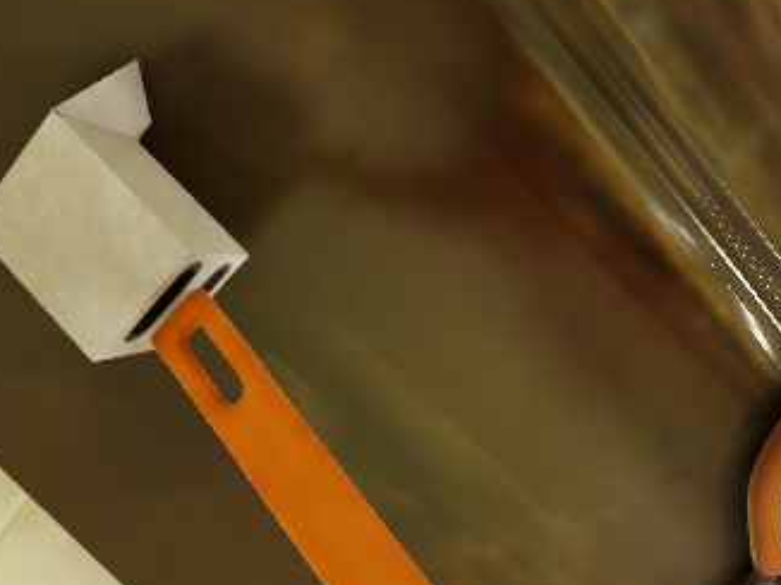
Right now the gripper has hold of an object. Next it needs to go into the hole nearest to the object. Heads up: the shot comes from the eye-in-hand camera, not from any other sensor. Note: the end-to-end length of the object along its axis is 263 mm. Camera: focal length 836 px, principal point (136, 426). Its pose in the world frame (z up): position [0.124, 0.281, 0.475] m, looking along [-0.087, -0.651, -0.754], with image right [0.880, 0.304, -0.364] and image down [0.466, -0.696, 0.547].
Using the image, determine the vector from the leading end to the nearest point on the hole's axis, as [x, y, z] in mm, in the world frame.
[-0.1, -0.4, 0.0]
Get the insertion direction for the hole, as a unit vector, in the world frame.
[-0.93, 0.19, -0.30]
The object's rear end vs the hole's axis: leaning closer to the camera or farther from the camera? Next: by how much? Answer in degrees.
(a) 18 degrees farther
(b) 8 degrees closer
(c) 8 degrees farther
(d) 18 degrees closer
d
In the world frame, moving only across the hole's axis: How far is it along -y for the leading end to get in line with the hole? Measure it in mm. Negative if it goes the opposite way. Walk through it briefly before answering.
Move right ≈ -0.4 mm, along [0.33, 0.77, -0.54]
Move farther from the camera ≈ 0.2 mm, along [0.13, -0.60, -0.79]
y: -0.4 × 0.77 + 0.2 × -0.6 = -0.4 mm
Answer: 0.4
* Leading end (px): (174, 313)
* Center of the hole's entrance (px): (163, 303)
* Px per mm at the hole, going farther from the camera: 1.0
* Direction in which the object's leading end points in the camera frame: [-0.48, -0.74, 0.47]
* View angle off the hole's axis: 75 degrees
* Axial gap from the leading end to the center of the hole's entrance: 4.3 mm
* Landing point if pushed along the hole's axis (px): (164, 301)
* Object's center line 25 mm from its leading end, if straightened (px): (236, 379)
